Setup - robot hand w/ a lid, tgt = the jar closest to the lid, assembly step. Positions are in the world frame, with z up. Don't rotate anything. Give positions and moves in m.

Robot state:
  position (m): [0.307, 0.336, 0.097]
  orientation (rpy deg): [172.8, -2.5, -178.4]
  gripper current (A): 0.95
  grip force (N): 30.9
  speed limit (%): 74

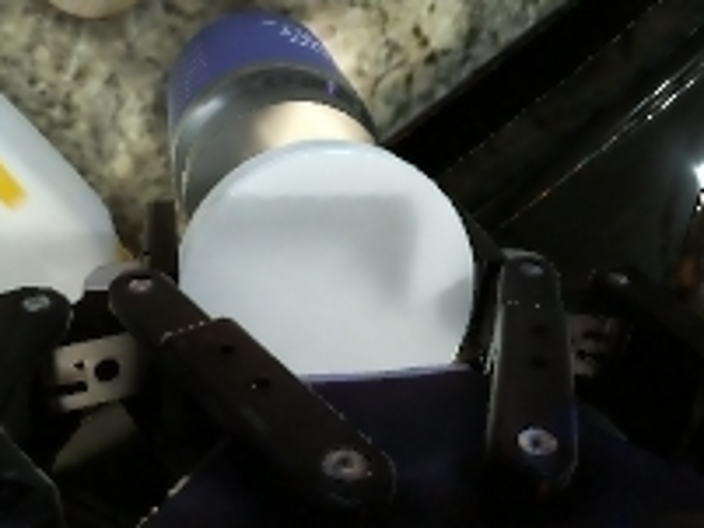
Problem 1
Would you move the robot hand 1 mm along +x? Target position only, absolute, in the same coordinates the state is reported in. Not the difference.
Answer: [0.308, 0.336, 0.097]
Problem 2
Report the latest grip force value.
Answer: 30.9 N
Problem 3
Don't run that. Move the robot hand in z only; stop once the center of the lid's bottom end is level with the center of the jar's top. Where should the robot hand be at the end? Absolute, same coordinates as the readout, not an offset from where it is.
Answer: [0.307, 0.336, 0.052]
